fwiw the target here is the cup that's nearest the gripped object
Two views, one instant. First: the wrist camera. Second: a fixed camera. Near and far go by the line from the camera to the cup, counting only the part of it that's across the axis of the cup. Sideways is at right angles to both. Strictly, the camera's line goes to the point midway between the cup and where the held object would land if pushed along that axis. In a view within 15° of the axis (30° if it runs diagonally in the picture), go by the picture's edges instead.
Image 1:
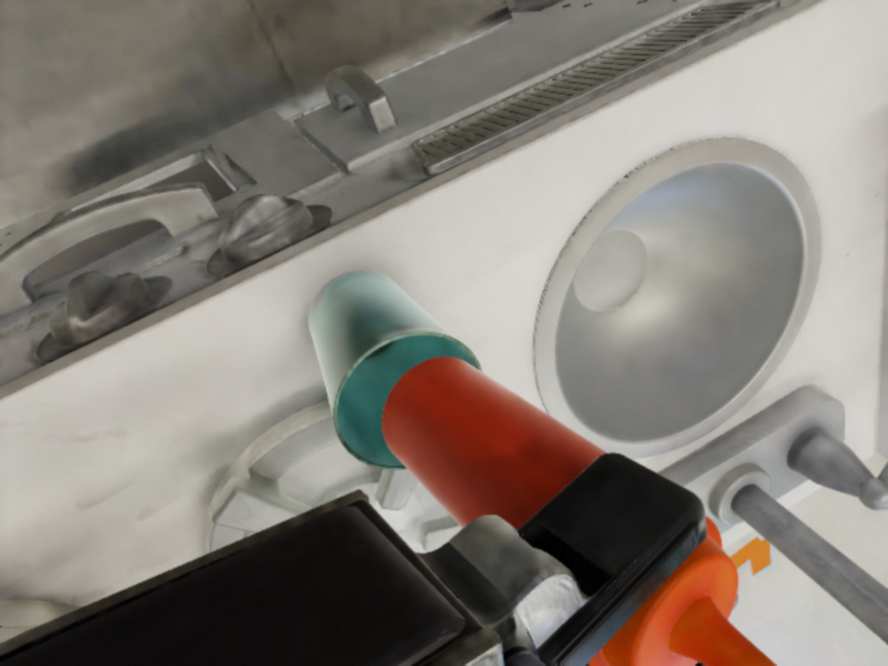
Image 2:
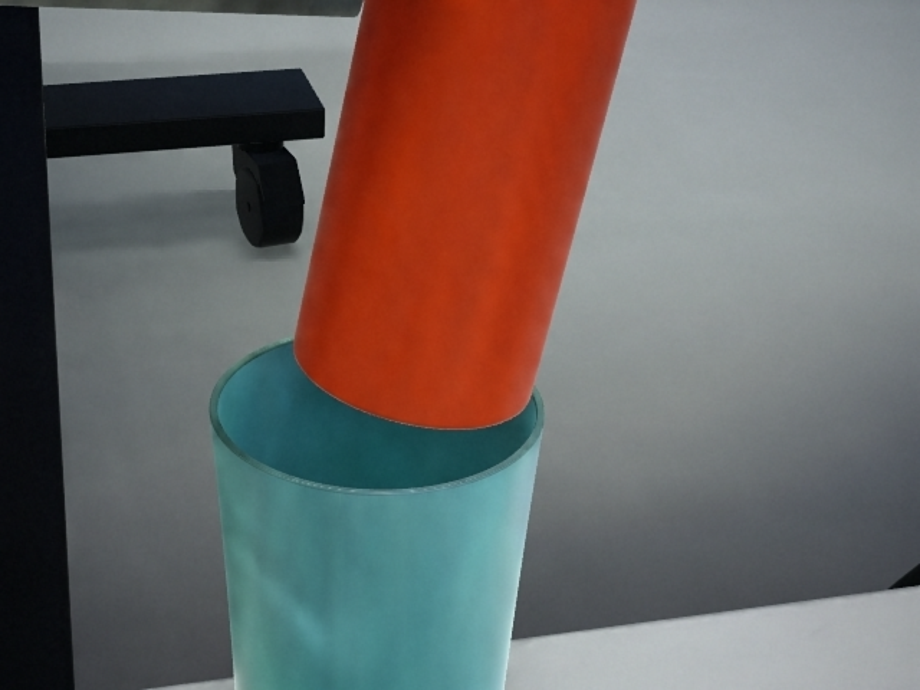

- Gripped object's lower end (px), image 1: [433, 409]
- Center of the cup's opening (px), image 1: [412, 404]
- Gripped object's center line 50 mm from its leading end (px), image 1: [541, 499]
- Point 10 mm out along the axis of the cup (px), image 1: [423, 422]
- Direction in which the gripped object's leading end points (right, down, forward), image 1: [-0.51, -0.31, 0.80]
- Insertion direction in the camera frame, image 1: [-0.35, -0.41, 0.84]
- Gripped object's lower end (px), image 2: [411, 372]
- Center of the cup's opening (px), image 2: [377, 404]
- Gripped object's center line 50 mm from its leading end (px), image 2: [490, 38]
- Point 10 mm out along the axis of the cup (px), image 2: [379, 342]
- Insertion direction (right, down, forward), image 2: [-0.04, 0.88, 0.48]
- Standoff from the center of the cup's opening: 5.4 mm
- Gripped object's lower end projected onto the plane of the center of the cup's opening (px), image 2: [410, 406]
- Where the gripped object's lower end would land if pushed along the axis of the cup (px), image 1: [427, 400]

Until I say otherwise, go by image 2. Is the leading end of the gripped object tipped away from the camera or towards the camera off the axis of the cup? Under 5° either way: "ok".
ok

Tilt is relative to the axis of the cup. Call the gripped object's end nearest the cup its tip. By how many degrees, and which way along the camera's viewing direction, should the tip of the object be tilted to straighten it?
3° away from the camera

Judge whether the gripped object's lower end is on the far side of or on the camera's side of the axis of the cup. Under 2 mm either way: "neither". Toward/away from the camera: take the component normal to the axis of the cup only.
neither

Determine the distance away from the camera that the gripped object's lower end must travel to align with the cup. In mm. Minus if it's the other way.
+0.1

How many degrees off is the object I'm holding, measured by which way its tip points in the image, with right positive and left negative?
-10°

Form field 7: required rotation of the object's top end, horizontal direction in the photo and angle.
Left, 10°

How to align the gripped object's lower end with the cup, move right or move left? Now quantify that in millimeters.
Left, 4.6 mm

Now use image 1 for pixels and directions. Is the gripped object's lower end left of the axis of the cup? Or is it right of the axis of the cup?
Right

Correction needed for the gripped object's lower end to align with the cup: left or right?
Left
